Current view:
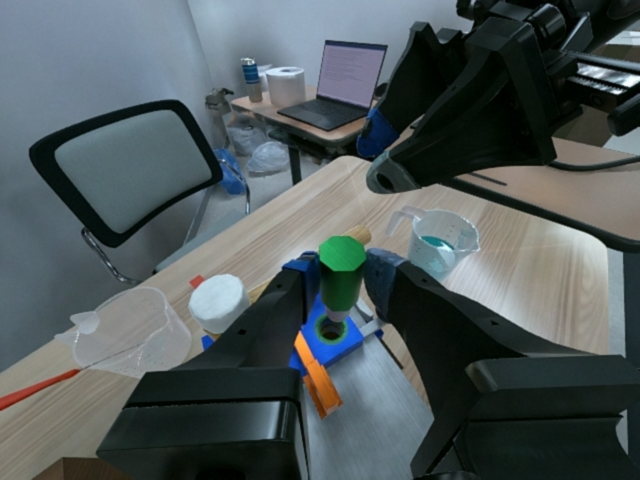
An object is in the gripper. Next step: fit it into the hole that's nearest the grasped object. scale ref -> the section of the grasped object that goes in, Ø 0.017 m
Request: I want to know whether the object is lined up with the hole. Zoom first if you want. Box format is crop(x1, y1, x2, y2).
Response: crop(260, 260, 400, 400)
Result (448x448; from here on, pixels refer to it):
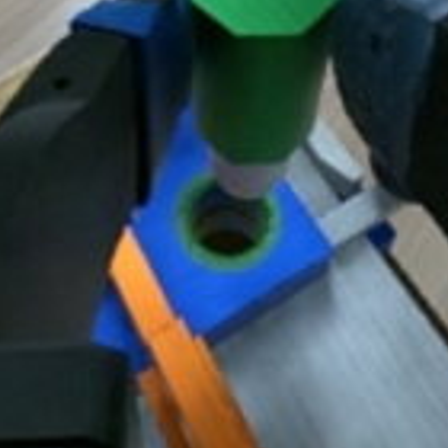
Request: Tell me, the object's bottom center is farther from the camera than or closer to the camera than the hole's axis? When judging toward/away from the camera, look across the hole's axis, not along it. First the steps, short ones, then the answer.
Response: Bottom at (248, 166), hole at (227, 216)
Gap along the axis ≈ 33.1 mm
Pushed straight in, it lands at (245, 229)
Its miss has a component of 12.8 px closer to the camera
Scale that way ≈ 4.01 px/mm
Offset = 12.8 / 4.01 = 3.2 mm
Final answer: closer
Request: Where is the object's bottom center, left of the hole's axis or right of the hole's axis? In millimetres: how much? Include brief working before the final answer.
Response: Bottom at (248, 166), hole at (227, 216)
Gap along the axis ≈ 33.1 mm
Pushed straight in, it lands at (245, 229)
Its miss has a component of 18.1 px right
Scale that way ≈ 4.06 px/mm
Offset = 18.1 / 4.06 = 4.5 mm
Final answer: right, 4.5 mm
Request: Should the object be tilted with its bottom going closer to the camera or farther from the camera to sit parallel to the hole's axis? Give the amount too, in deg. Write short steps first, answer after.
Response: Bottom at (248, 166)
50 mm back along its center line: (259, 27)
If it were straight, that would be at (254, 23)
The difference has a component of 4.4 px closer to the camera
At about 4.92 px/mm, that's 4.4 / 4.92 = 0.9 mm
Its tail end leans asin(0.9 / 50) = 1° that way, so its bottom points farther from the camera
Final answer: closer, 1°
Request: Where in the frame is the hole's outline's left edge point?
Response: (187, 214)
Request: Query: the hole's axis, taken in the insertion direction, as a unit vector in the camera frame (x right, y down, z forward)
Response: [0.03, 0.69, 0.72]
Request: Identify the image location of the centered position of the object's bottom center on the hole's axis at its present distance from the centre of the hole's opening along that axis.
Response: (227, 151)
